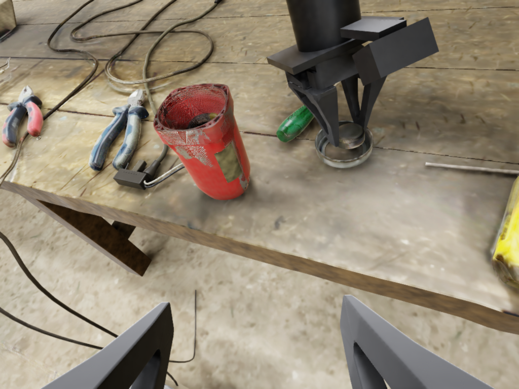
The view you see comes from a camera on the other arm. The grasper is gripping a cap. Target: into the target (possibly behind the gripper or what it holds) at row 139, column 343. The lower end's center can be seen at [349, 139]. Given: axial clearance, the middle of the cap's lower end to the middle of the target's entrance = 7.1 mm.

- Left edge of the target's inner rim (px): [316, 140]
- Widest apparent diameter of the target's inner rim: 55 px
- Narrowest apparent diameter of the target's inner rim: 38 px
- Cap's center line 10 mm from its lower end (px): [348, 132]
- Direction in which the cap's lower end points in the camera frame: [0.27, 0.67, 0.69]
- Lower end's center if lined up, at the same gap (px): [343, 135]
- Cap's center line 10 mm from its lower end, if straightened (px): [349, 132]
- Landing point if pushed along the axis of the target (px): [349, 144]
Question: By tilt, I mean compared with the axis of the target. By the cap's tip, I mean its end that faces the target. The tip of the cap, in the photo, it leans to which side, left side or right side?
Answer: right
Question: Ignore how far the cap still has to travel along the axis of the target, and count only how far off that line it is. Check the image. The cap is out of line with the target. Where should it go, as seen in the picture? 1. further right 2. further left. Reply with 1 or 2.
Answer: 2
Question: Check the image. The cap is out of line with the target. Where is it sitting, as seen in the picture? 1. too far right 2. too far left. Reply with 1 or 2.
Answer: 1
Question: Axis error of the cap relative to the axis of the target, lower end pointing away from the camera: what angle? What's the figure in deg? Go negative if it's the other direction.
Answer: -7.2
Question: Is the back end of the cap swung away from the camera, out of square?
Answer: Yes
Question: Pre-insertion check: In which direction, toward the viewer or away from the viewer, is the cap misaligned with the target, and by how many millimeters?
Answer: Toward the viewer, 7.3 mm
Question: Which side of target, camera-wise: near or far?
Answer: Near.
